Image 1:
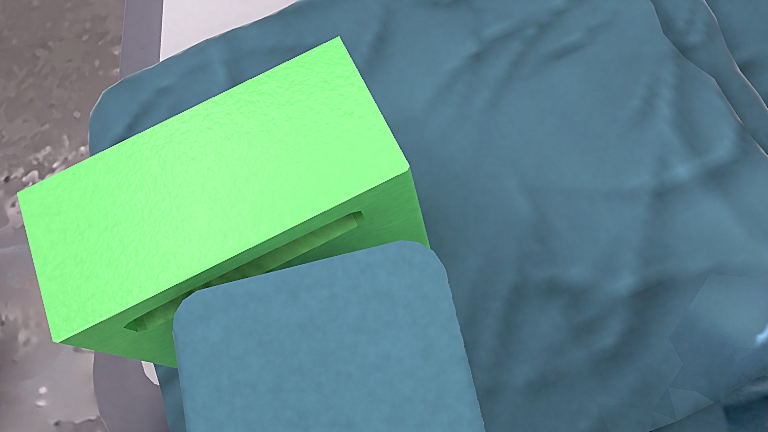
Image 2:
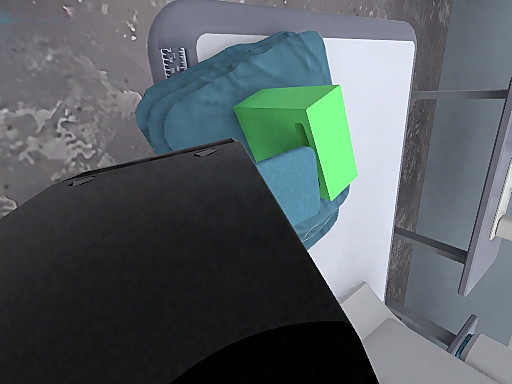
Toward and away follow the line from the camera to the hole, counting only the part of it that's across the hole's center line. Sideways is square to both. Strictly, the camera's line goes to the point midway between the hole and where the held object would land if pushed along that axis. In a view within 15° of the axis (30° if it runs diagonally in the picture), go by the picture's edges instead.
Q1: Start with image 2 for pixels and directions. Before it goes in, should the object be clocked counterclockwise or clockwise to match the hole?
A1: clockwise

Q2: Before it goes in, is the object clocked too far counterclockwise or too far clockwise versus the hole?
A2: counterclockwise

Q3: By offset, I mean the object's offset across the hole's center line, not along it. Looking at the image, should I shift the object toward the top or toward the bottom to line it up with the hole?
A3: Shift it toward the top of the image.

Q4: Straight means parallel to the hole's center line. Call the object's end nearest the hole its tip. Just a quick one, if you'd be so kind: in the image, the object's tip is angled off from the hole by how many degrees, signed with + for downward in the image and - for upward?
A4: +15°

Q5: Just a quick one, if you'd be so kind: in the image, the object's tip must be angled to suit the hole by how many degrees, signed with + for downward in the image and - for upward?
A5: -15°
